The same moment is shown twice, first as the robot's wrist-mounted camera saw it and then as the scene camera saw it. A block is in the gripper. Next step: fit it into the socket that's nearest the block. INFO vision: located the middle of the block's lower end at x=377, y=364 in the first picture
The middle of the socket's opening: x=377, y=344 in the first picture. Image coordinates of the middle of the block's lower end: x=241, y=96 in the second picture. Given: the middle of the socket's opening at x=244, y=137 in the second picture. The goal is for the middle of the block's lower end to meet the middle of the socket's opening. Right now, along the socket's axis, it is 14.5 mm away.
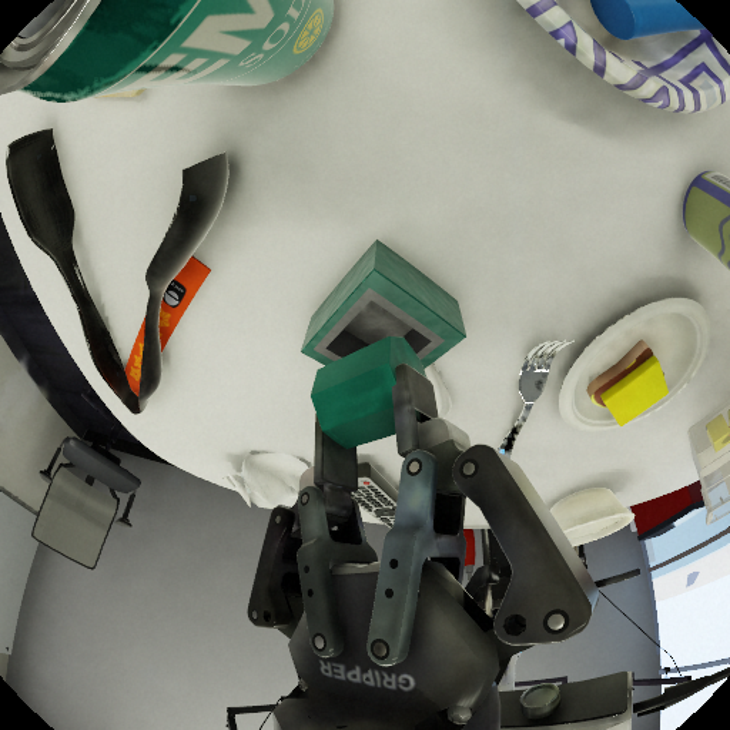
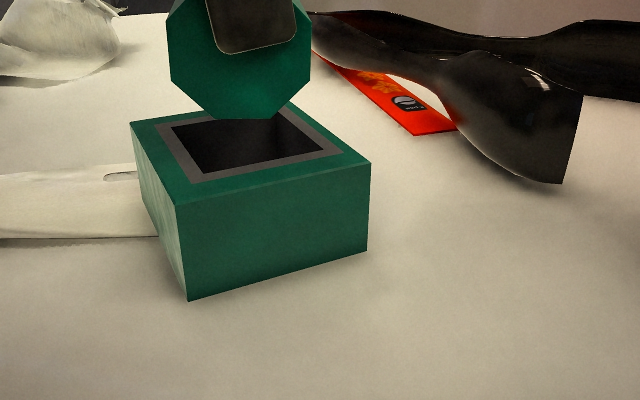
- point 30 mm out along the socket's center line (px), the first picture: x=374, y=388
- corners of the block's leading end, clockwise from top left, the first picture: x=333, y=366, x=402, y=334, x=422, y=361, x=355, y=388
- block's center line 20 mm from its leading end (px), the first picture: x=374, y=394
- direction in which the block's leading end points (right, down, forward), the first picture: [0.09, -0.69, 0.72]
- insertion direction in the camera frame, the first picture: [0.07, -0.71, 0.70]
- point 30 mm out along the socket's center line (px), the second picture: x=238, y=48
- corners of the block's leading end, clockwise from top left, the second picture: x=213, y=78, x=268, y=78, x=275, y=119, x=209, y=119
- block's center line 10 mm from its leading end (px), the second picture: x=240, y=66
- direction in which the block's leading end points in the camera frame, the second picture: [-0.04, 0.87, 0.49]
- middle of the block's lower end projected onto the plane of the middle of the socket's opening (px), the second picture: x=244, y=138
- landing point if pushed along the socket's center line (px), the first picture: x=378, y=344

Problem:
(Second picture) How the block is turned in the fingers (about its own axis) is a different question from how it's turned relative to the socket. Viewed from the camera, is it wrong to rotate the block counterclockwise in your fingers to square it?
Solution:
No

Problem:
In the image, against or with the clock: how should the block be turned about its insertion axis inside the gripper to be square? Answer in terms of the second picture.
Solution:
against the clock

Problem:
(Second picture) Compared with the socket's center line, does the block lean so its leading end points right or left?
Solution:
left

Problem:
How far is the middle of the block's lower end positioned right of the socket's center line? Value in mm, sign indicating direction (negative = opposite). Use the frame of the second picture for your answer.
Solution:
0

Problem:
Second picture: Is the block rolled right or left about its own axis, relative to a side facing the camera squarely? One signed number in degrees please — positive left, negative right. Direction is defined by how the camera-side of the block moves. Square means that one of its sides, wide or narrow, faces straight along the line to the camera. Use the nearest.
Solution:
0

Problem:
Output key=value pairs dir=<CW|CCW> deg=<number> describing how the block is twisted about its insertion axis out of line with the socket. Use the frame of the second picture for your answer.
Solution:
dir=CW deg=19

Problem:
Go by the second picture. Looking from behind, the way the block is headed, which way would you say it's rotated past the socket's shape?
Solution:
Clockwise.

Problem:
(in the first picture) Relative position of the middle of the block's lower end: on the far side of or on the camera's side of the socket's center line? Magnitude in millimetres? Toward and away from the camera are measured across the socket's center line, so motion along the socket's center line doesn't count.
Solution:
0 mm
